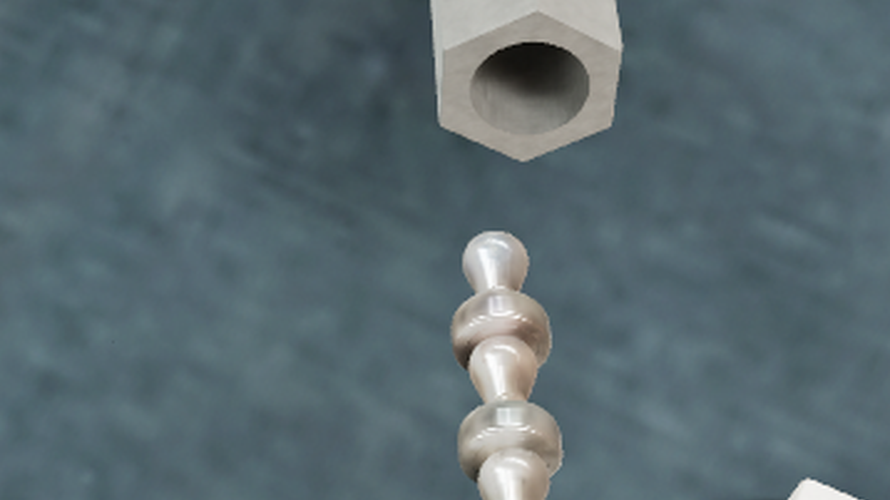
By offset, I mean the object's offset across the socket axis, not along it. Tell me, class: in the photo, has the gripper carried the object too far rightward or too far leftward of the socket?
It has carried it too far leftward.
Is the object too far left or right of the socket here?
left
